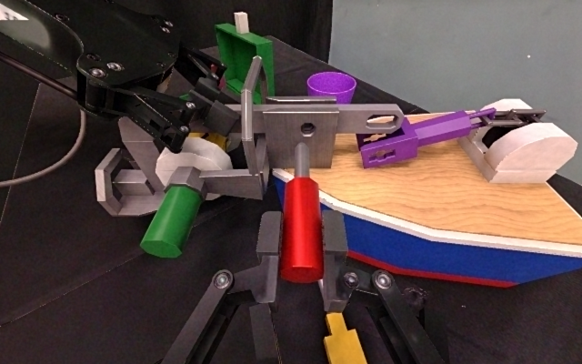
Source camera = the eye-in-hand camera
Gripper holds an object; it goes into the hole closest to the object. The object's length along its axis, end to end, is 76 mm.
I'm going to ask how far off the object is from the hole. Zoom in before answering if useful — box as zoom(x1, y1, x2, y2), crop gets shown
zoom(240, 90, 350, 200)
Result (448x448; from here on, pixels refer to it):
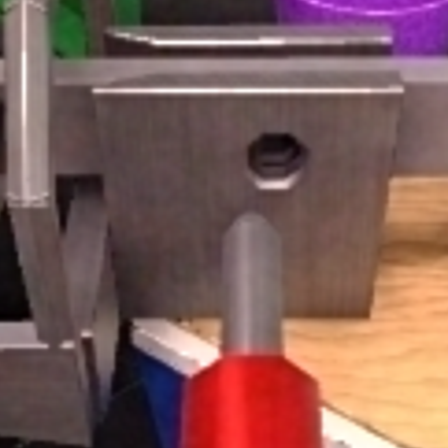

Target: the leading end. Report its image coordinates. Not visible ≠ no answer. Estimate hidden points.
(251, 223)

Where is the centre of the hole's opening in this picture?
(275, 160)

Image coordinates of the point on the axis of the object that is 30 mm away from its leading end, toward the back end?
(251, 377)

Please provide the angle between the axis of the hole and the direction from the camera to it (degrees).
34.6°

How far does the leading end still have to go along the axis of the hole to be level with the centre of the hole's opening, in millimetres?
26 mm

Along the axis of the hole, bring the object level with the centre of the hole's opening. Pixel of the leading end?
(250, 123)

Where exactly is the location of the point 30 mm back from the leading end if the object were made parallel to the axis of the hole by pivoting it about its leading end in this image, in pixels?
(251, 375)

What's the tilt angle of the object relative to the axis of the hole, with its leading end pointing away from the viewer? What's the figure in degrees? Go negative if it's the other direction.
-0.6

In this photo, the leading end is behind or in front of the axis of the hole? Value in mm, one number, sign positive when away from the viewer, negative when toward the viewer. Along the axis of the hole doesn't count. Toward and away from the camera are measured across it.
-7

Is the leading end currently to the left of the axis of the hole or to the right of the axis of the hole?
Left
